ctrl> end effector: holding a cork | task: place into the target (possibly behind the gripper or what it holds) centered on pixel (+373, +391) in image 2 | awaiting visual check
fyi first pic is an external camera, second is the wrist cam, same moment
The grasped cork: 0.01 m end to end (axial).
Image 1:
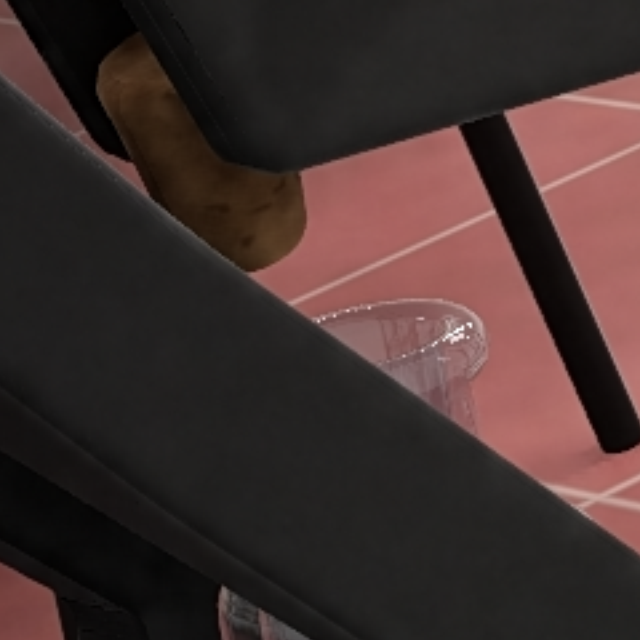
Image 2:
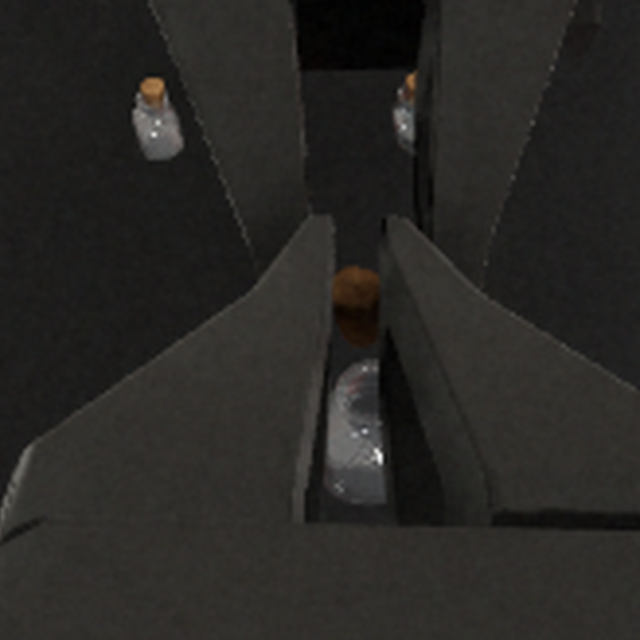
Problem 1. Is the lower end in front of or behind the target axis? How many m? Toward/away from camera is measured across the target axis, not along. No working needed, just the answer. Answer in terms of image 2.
0.0052 m behind
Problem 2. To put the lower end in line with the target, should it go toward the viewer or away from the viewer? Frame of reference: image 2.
toward
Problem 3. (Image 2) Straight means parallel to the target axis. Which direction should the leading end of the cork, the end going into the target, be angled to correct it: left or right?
left
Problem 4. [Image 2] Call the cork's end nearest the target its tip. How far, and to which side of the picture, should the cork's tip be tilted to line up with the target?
7.6° to the left
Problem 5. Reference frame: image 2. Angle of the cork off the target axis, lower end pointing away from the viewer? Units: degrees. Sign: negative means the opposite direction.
-6.4
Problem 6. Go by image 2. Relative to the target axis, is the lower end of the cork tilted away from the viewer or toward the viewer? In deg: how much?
6.4° toward
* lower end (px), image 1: (247, 253)
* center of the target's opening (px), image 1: (362, 339)
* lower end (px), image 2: (363, 335)
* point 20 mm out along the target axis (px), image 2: (373, 308)
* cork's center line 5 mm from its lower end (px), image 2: (358, 311)
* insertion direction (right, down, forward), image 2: [0.05, 0.61, 0.79]
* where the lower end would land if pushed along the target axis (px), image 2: (363, 358)
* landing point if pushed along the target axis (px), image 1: (281, 387)
